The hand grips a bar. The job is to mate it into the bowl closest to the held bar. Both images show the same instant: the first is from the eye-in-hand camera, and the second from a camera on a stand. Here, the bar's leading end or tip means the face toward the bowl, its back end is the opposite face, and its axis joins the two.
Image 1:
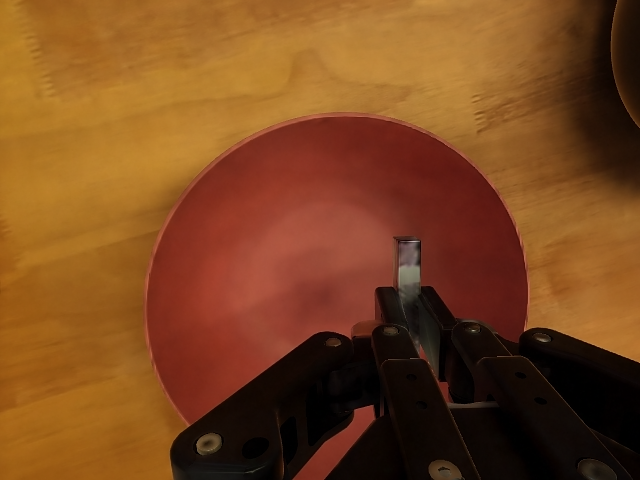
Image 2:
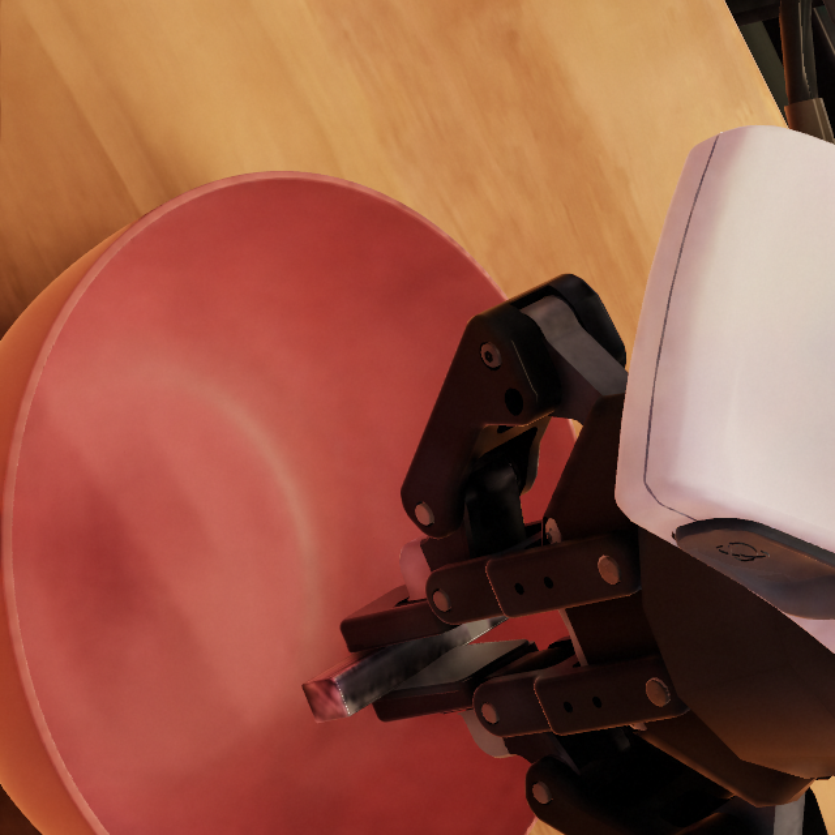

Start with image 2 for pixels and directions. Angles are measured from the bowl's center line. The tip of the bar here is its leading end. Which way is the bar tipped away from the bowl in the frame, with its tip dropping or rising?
dropping

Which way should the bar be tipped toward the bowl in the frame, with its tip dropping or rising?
rising

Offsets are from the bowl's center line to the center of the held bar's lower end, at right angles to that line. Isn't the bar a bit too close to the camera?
No

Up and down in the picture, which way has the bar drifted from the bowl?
Down

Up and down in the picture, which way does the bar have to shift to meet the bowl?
Up

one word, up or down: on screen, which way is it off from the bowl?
down
